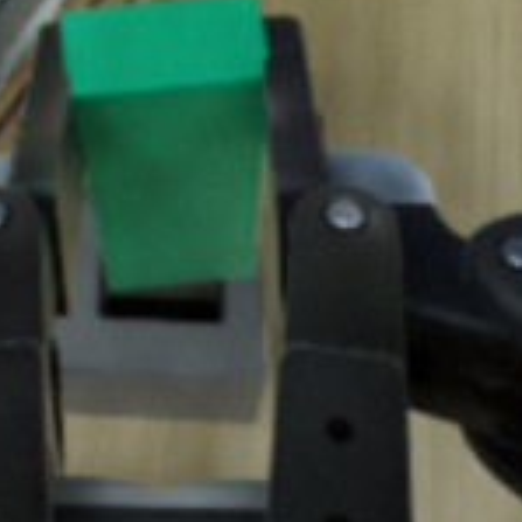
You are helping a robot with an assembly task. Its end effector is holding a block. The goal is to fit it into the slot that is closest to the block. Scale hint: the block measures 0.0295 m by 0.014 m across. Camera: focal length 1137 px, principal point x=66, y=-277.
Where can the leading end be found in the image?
x=177, y=248

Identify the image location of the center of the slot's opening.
x=161, y=286

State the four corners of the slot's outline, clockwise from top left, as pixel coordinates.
x=98, y=250, x=224, y=255, x=226, y=323, x=95, y=317

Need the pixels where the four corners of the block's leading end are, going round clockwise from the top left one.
x=102, y=219, x=244, y=205, x=256, y=277, x=108, y=292

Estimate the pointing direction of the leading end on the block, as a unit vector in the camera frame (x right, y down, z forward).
[0.09, 0.67, 0.74]

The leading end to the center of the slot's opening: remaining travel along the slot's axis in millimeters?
Can't tell exactly from this far: about 29 to 61 mm. A closer look would settle it.

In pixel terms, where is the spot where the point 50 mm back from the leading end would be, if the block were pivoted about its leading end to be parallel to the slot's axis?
x=179, y=153

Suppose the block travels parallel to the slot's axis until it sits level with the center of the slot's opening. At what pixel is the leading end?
x=176, y=316

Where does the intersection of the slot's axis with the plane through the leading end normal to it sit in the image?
x=160, y=214

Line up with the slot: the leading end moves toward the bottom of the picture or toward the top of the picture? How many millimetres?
Up, 6.7 mm

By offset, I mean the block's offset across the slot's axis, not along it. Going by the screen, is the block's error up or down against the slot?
The error is down on the screen.

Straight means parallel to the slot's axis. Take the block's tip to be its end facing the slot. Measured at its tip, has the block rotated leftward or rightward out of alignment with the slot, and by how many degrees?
Rightward, 2°

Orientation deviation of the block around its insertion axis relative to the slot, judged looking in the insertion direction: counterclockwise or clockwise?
counterclockwise

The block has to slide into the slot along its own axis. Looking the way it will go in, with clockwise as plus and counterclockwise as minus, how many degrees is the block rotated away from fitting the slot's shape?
-7°

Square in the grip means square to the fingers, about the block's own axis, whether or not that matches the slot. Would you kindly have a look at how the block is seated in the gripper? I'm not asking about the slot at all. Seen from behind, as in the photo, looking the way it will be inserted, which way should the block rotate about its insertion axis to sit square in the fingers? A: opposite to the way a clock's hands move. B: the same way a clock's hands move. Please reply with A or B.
B

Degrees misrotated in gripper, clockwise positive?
-6°
